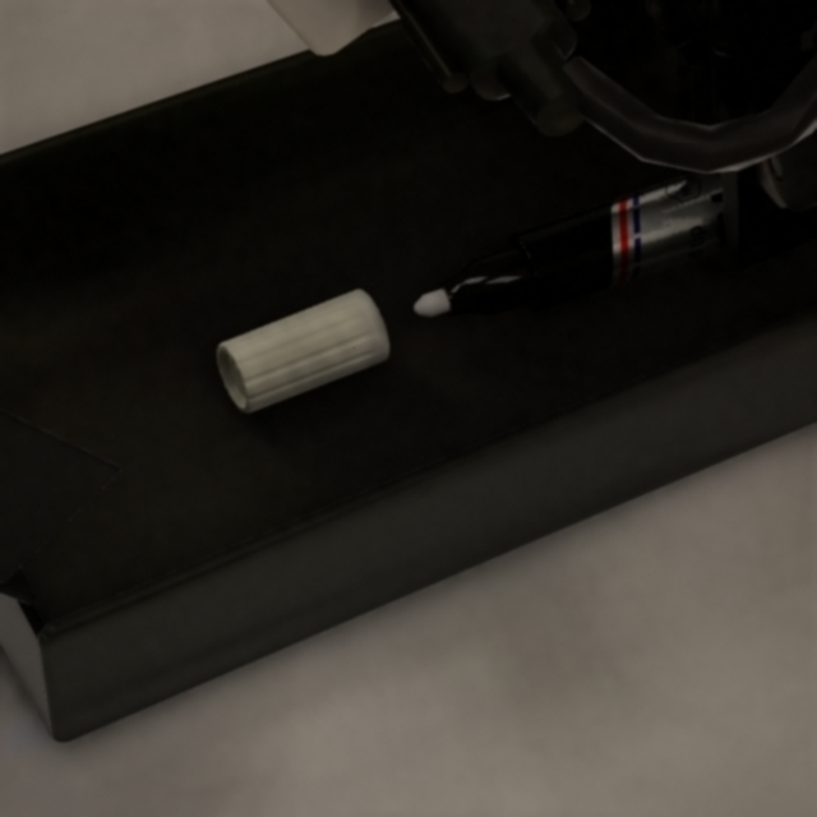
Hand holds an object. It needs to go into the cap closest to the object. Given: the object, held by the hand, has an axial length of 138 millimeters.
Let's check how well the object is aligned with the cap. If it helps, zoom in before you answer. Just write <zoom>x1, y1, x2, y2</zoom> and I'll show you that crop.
<zoom>320, 150, 630, 460</zoom>
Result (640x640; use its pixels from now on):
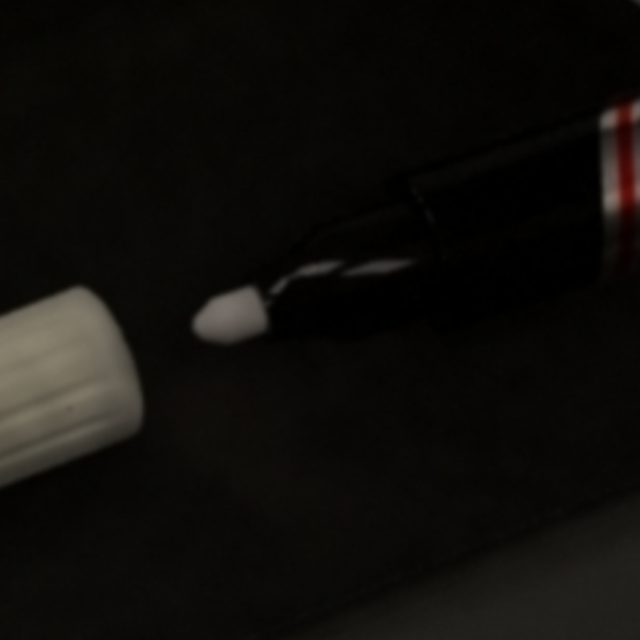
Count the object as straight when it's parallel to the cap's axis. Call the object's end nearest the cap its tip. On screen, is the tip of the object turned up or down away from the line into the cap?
up
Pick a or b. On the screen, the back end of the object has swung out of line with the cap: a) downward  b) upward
a
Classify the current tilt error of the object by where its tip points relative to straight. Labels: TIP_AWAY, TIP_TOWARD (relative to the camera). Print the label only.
TIP_AWAY
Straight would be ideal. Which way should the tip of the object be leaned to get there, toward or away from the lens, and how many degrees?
Toward the lens, 6°
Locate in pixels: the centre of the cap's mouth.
(107,360)
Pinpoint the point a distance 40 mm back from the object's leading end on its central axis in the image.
(611,189)
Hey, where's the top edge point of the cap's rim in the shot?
(82,296)
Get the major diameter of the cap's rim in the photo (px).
135 px
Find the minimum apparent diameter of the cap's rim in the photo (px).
44 px
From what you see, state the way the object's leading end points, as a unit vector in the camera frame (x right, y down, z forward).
[-0.92, 0.32, -0.22]
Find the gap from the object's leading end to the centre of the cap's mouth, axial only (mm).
8.2 mm
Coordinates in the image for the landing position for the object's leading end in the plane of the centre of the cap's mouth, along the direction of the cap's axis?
(109,363)
